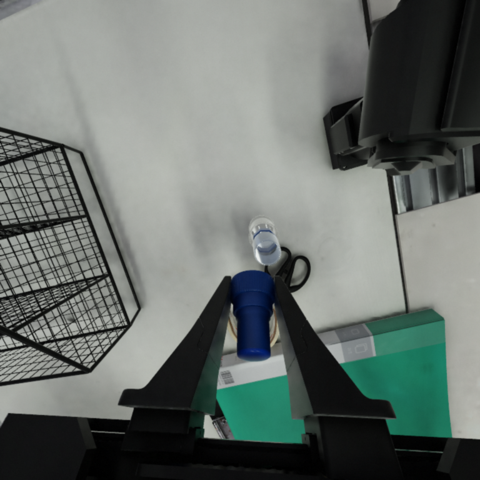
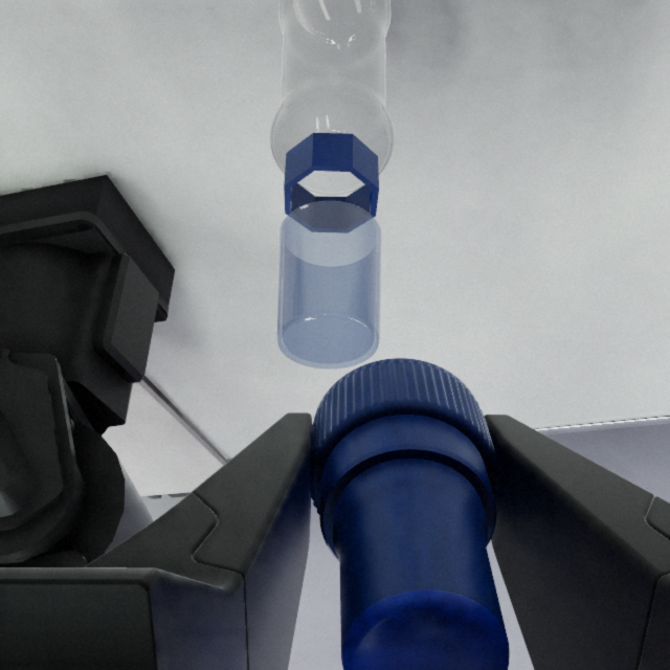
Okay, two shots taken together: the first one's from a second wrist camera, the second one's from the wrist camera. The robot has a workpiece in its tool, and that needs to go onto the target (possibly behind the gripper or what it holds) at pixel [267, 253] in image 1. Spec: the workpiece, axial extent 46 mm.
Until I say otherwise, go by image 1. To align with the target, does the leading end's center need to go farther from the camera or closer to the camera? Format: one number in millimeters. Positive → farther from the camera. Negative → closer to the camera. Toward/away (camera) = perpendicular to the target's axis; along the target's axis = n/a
-11.2
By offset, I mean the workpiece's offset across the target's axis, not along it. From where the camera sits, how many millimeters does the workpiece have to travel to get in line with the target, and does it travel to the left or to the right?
12.8 mm, to the right
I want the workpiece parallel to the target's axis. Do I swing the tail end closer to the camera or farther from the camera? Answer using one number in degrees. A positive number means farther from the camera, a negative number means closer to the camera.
-33
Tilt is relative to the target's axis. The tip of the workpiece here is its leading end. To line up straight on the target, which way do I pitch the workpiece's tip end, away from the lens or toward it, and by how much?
Away from the lens, 33°
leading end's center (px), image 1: (252, 282)
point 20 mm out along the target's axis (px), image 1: (269, 261)
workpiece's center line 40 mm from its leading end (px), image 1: (253, 346)
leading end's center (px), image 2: (397, 434)
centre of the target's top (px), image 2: (328, 344)
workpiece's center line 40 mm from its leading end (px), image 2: (421, 628)
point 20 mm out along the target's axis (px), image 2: (326, 437)
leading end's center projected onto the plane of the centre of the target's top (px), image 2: (392, 309)
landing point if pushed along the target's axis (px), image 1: (252, 268)
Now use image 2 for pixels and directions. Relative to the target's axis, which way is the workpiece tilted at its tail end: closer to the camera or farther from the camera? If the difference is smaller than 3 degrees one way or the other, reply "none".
closer
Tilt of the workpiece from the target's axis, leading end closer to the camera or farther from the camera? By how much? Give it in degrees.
farther, 33 degrees
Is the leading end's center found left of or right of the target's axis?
right
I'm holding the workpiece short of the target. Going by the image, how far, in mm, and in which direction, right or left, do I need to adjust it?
12.2 mm, left
